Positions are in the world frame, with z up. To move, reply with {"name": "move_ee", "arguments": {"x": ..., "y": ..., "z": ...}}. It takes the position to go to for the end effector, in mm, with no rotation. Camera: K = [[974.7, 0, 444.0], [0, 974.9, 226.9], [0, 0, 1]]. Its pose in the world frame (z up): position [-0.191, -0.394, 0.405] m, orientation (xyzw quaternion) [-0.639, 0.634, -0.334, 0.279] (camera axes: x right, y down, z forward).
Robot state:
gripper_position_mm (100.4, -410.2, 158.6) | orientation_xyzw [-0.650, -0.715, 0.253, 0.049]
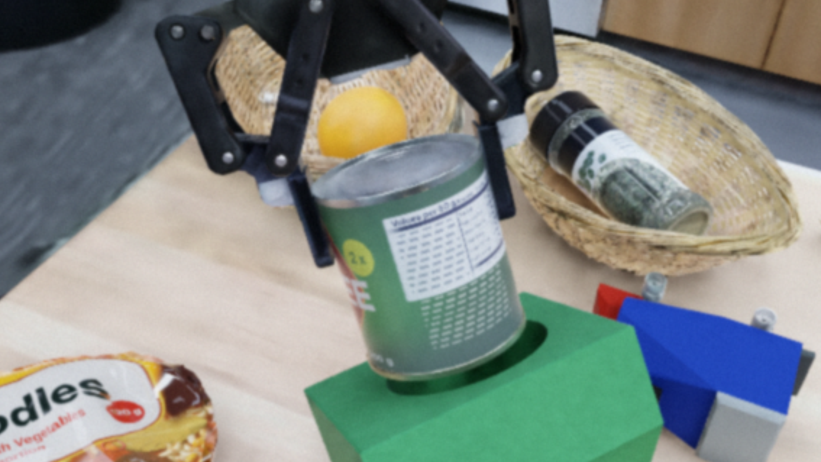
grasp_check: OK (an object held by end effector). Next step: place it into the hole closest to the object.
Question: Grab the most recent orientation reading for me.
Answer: [-0.650, -0.715, 0.253, 0.049]
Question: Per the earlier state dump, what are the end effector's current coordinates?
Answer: (100.4, -410.2, 158.6)
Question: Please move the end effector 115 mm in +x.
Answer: {"name": "move_ee", "arguments": {"x": 215.4, "y": -410.2, "z": 158.6}}
